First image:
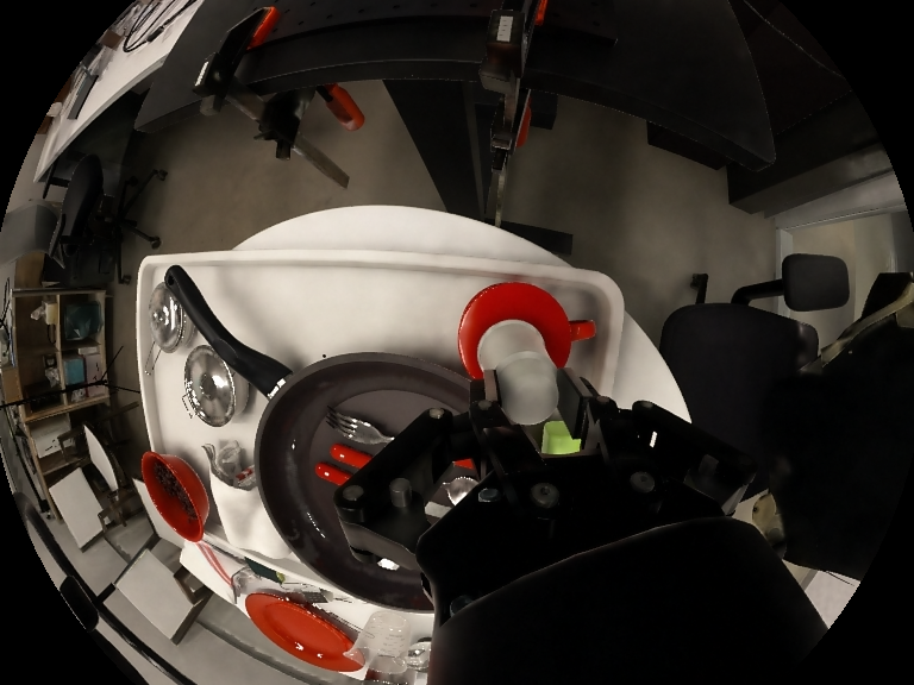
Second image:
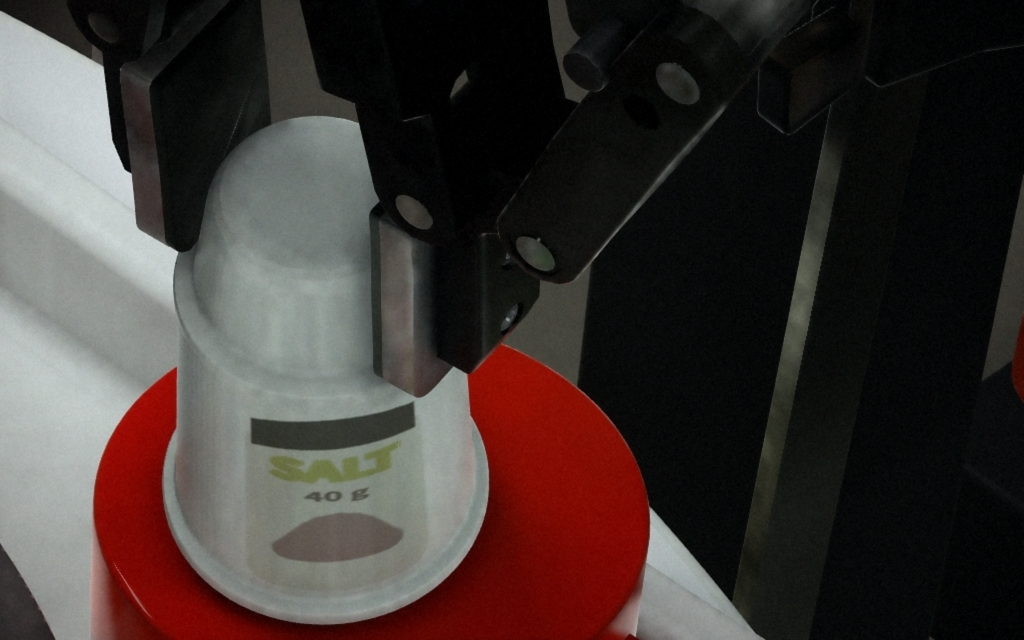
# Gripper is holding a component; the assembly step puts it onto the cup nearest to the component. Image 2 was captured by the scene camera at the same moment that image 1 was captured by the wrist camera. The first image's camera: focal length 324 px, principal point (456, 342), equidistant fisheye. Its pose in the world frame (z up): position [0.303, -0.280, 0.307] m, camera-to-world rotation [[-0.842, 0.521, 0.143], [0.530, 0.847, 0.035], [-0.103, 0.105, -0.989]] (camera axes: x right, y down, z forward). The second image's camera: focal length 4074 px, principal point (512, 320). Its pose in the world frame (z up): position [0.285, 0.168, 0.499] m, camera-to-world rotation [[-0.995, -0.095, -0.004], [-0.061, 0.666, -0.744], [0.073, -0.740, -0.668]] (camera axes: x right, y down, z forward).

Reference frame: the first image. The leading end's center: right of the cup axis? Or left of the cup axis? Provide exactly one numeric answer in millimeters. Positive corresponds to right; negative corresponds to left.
-3
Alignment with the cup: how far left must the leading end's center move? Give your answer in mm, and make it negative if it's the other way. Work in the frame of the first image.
-3
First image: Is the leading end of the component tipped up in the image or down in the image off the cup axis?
Up
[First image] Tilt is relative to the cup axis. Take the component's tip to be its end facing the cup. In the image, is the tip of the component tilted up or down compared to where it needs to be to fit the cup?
up
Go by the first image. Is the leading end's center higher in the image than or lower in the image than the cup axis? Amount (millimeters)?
8 mm lower
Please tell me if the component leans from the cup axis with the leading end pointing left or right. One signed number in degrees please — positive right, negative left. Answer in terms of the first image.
-5
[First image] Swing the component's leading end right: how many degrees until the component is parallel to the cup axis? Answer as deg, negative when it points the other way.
5
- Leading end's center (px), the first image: (511, 352)
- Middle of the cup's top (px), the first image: (515, 340)
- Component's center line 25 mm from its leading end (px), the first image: (517, 366)
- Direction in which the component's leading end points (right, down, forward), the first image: [0.01, -0.31, 0.95]
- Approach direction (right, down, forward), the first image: [0.10, -0.11, 0.99]
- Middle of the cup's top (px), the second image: (373, 499)
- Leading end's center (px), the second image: (326, 486)
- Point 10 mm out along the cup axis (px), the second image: (376, 449)
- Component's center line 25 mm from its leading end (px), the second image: (322, 388)
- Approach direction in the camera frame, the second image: [-0.07, 0.74, 0.67]
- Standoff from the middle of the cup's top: 7 mm
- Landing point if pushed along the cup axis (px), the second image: (324, 518)
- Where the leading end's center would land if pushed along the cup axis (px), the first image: (510, 351)
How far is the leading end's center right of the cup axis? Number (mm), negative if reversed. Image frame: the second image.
-7
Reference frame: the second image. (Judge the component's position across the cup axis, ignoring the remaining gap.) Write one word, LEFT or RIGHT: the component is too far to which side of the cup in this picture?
LEFT
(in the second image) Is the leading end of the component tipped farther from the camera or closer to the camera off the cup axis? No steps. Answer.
Farther
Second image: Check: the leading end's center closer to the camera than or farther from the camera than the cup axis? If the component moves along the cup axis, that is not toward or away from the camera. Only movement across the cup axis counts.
Closer
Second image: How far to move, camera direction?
5 mm away from the camera.
